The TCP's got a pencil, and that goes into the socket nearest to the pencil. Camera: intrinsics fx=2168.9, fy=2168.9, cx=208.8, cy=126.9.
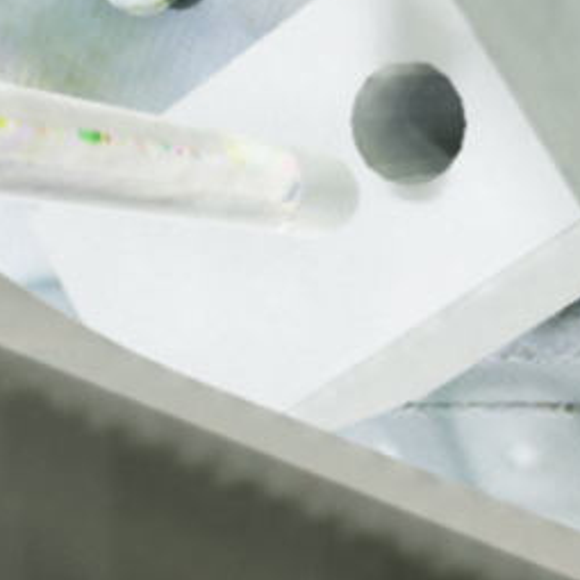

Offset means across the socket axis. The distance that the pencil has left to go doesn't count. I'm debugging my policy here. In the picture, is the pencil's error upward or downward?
Downward

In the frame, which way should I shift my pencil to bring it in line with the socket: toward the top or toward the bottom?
top

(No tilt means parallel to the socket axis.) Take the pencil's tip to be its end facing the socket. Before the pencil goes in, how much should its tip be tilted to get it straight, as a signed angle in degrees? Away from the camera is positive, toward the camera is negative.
-2.5°

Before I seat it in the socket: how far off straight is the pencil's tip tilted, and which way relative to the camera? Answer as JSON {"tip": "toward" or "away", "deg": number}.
{"tip": "away", "deg": 2.5}

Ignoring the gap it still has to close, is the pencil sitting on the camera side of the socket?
Yes

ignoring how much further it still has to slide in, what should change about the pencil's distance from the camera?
make it farther

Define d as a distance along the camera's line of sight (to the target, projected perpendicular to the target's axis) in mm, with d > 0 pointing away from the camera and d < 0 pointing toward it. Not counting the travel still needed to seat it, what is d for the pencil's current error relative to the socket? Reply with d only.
-0.7

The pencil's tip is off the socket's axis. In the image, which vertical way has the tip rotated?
Down
